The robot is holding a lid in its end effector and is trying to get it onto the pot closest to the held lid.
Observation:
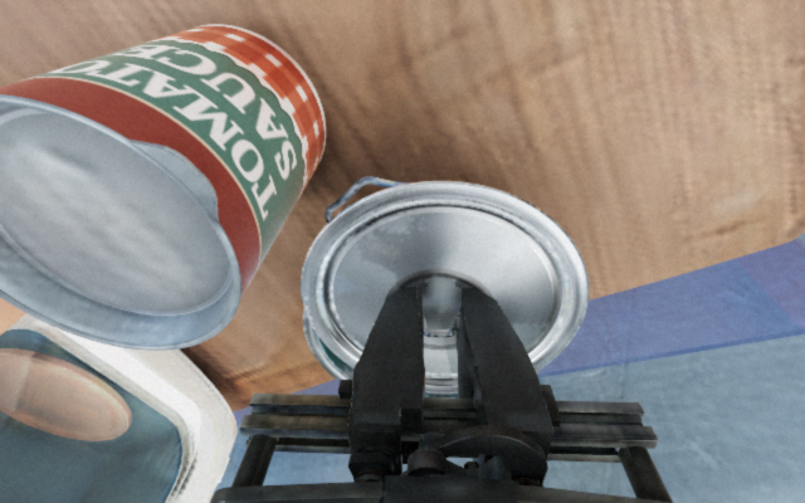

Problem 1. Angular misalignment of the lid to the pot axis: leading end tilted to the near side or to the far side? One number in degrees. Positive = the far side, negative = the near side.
0
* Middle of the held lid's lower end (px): [439, 304]
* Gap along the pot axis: 2.0 mm
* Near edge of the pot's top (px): [427, 236]
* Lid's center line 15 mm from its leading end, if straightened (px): [439, 336]
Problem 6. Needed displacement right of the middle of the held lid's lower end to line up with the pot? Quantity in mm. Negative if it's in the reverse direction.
-4.6
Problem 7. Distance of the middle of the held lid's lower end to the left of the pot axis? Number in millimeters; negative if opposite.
-4.6
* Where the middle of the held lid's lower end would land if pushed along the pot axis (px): [439, 300]
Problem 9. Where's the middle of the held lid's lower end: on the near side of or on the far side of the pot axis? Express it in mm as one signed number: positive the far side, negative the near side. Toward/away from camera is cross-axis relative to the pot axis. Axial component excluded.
-22.4
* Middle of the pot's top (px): [426, 341]
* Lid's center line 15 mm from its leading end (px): [438, 335]
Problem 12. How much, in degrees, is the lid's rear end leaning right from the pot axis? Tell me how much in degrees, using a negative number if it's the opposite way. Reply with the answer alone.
-1
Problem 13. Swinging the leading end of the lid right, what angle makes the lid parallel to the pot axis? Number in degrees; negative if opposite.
-1
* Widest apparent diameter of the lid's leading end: 282 px
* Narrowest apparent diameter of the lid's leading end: 208 px
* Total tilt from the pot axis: 1 degree
